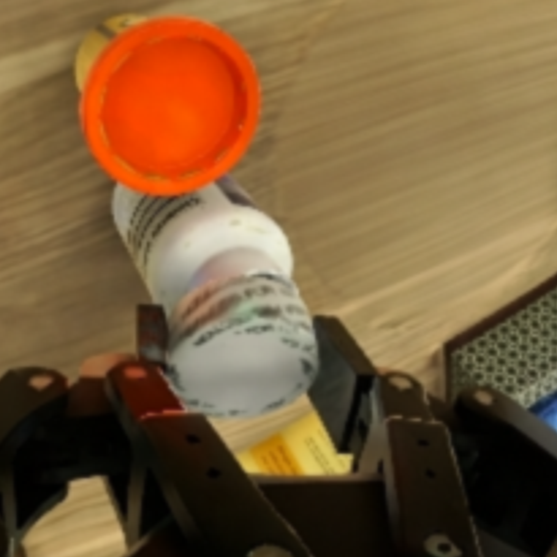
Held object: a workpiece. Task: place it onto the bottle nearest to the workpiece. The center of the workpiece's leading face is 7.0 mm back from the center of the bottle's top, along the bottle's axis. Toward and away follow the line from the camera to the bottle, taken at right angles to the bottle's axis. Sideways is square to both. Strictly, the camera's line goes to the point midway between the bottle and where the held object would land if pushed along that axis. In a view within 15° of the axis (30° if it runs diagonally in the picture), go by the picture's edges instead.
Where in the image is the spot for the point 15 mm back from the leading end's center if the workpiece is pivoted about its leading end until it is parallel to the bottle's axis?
[259, 361]
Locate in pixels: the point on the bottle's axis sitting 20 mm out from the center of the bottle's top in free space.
[280, 360]
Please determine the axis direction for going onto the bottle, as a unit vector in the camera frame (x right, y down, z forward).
[-0.27, -0.54, 0.80]
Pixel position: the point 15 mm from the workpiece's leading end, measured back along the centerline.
[243, 369]
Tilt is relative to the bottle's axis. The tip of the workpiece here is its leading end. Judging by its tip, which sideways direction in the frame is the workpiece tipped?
Right
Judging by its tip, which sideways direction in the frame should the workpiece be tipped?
Left
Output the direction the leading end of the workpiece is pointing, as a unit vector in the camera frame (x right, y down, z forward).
[0.00, -0.67, 0.74]
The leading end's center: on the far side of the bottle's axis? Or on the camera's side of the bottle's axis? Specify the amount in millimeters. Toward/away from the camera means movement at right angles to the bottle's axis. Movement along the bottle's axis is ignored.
Camera's side, 6.2 mm
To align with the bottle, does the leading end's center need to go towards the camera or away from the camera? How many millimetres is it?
Away, 6.2 mm
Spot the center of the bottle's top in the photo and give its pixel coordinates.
[251, 317]
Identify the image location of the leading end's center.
[237, 327]
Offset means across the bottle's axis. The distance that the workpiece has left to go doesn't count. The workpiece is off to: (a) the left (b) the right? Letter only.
a
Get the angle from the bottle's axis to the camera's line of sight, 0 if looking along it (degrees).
43°
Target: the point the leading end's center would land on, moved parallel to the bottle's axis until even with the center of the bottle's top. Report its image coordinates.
[228, 312]
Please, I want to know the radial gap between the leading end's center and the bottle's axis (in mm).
7.7 mm
